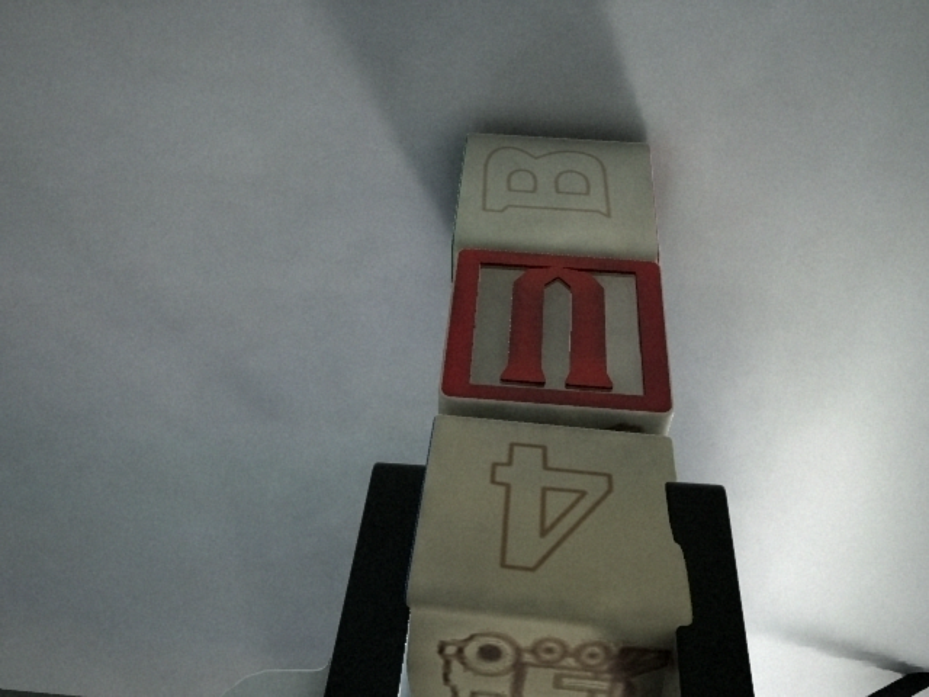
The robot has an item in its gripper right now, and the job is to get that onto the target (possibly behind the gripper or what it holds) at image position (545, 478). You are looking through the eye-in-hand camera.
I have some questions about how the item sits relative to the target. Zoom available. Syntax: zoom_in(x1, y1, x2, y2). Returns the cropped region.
zoom_in(190, 227, 660, 697)
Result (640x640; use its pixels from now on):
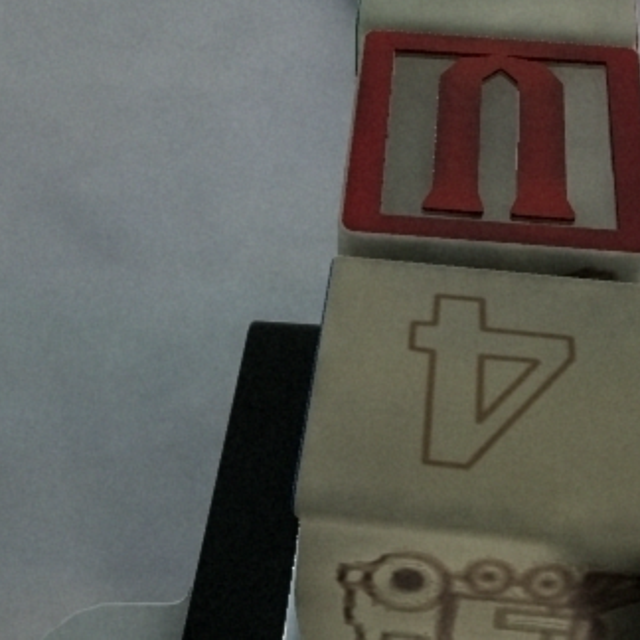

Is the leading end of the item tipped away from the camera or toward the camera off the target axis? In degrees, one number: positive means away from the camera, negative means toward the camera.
8

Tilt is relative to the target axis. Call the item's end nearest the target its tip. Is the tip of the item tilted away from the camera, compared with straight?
Yes

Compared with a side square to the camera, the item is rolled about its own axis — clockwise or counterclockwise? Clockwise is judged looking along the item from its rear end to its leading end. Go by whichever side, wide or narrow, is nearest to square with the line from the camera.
clockwise

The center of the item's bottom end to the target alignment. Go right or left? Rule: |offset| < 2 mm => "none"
none

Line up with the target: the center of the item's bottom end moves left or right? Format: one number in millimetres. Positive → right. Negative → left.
0

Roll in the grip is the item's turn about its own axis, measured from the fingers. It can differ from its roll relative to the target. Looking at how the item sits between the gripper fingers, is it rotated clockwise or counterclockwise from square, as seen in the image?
Clockwise

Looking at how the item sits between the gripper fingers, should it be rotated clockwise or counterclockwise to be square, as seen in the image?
Counterclockwise
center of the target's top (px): (483, 342)
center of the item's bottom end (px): (479, 365)
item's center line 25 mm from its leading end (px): (471, 586)
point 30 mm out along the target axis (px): (475, 631)
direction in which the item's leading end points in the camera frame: [0.09, -0.63, 0.77]
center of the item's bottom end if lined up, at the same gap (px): (483, 366)
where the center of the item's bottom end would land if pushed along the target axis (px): (479, 342)
